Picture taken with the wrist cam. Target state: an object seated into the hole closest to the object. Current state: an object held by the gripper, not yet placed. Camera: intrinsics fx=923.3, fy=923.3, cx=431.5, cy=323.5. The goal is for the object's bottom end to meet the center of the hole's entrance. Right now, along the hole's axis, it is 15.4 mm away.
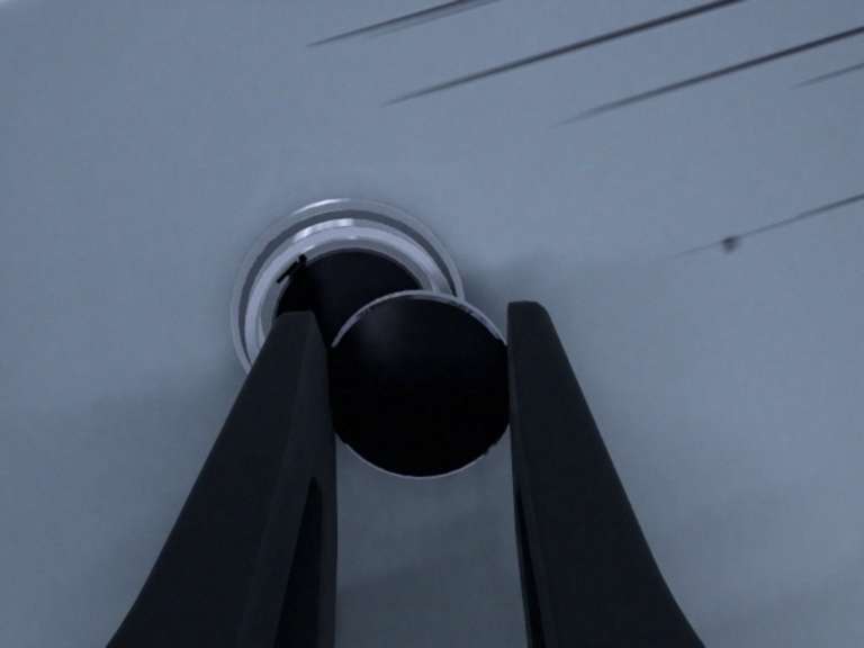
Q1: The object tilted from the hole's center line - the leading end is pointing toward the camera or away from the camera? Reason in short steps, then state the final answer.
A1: Leading end at (420,380)
10 mm back along its center line: (415,413)
If it were straight, that would be at (434,416)
The difference has a component of 7.1 px toward the camera
At about 9.69 px/mm, that's 7.1 / 9.69 = 0.7 mm
Its tail end leans asin(0.7 / 10) = 4° that way, so its leading end points away from the camera
Answer: Away
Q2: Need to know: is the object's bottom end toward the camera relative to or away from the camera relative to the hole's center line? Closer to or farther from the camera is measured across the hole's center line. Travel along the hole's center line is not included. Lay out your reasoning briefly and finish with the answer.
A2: Leading end at (420,380), hole at (353,331)
Gap along the axis ≈ 15.4 mm
Pushed straight in, it lands at (403,337)
Its miss has a component of 20.5 px away from the camera
Scale that way ≈ 7.89 px/mm
Offset = 20.5 / 7.89 = 2.6 mm
Answer: Away
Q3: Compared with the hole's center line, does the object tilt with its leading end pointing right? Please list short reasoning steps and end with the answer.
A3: Leading end at (420,380)
10 mm back along its center line: (415,413)
If it were straight, that would be at (434,416)
The difference has a component of 17.4 px left
At about 10.52 px/mm, that's 17.4 / 10.52 = 1.7 mm
Its tail end leans asin(1.7 / 10) = 10° that way, so its leading end points right
Answer: Yes
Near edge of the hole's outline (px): (325,243)
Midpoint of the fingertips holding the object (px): (415,337)
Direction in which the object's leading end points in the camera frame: [0.03, -0.26, 0.97]
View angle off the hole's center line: 17 degrees
